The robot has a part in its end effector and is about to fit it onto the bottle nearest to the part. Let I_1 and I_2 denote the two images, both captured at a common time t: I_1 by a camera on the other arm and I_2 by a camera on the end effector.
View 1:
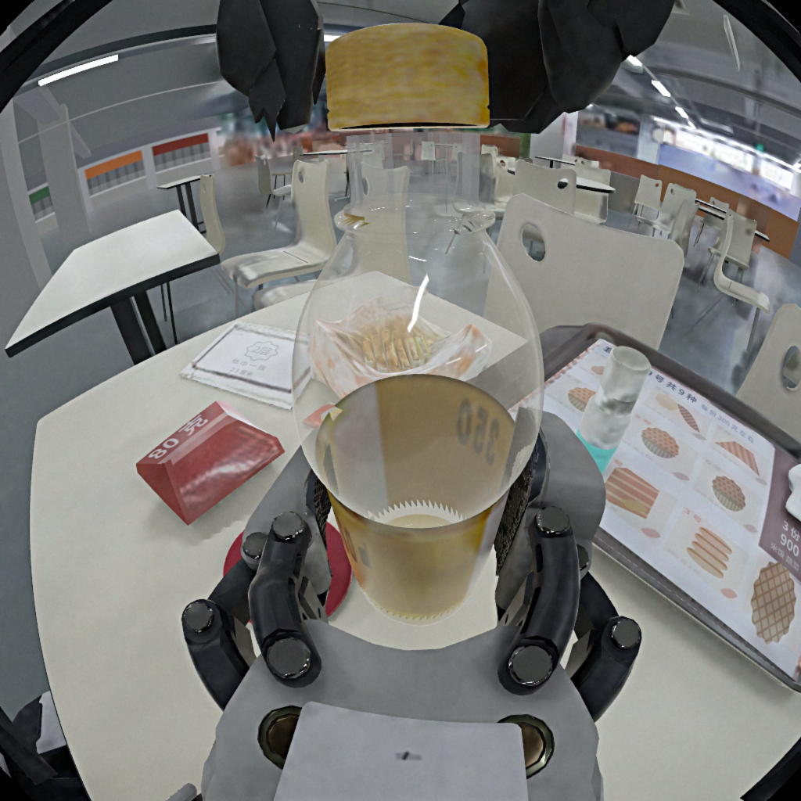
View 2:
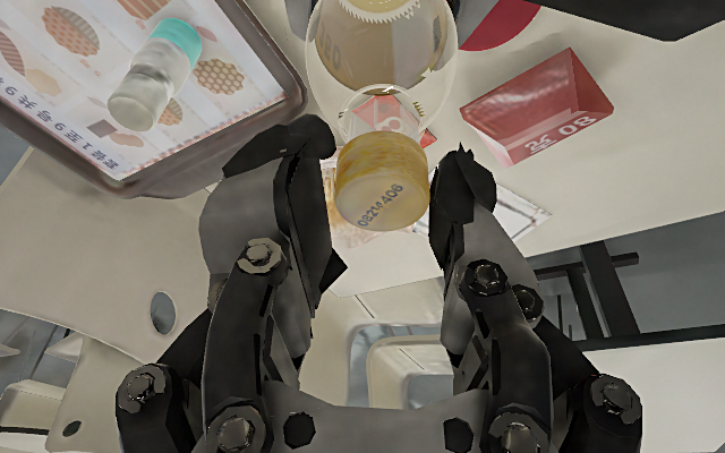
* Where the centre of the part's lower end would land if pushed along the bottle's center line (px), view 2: [381, 162]
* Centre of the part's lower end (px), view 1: [408, 125]
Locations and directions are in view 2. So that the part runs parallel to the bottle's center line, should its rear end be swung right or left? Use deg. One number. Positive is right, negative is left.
0
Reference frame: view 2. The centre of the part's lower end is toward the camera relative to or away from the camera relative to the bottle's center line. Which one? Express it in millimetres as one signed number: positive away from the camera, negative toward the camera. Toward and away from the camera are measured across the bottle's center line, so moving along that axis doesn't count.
+3
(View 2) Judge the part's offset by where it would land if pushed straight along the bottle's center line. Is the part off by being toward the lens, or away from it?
Away from the lens, 3 mm.
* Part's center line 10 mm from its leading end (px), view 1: [407, 76]
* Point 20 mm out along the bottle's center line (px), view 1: [409, 29]
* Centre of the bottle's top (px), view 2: [382, 154]
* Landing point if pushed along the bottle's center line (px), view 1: [409, 131]
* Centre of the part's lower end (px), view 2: [381, 165]
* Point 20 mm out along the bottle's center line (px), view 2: [382, 201]
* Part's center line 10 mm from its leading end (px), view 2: [381, 188]
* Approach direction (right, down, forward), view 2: [0.03, -0.78, 0.62]
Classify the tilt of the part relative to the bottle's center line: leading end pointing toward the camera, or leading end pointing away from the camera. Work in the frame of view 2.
Toward
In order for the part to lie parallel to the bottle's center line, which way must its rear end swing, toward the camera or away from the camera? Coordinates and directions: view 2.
Toward
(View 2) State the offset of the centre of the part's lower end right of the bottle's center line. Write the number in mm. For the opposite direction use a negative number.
0
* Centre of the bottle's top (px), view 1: [412, 131]
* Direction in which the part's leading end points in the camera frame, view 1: [0.04, 0.77, 0.64]
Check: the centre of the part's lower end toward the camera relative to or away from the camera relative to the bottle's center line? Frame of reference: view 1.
Away
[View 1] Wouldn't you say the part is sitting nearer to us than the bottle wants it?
No
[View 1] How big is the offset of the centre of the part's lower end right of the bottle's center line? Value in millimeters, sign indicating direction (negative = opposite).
-1
